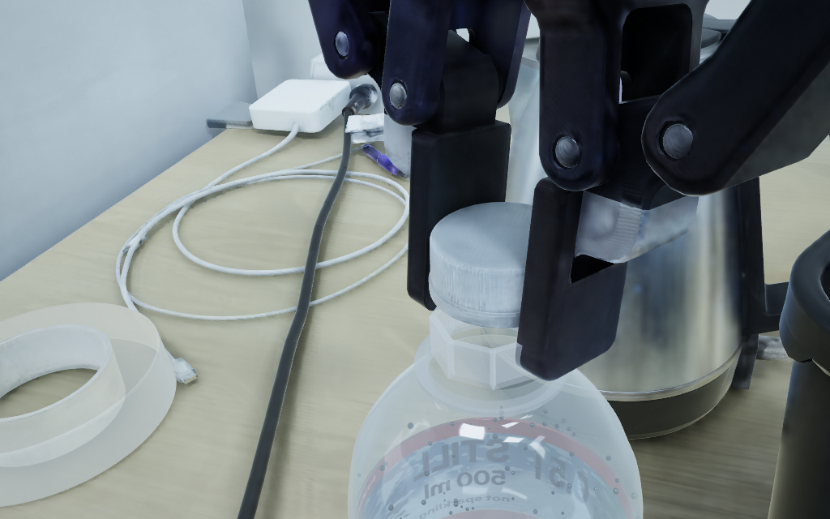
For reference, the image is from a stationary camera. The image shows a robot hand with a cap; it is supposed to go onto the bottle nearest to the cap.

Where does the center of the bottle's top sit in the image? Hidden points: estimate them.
[490, 315]
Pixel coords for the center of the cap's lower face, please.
[501, 286]
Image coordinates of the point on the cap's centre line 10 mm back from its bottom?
[501, 242]
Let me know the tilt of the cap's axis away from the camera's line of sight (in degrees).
57°
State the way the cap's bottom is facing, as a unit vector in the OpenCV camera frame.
[0.07, 0.86, 0.51]
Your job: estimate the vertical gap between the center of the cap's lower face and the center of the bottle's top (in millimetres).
2.0 mm
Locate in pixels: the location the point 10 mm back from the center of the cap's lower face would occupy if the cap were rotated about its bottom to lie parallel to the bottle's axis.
[501, 242]
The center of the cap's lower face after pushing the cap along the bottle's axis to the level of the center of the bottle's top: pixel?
[501, 294]
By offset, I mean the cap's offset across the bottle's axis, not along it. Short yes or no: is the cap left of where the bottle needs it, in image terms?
No
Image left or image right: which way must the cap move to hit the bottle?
Image left
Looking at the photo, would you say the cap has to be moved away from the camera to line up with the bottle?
No
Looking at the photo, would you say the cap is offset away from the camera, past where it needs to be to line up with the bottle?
Yes
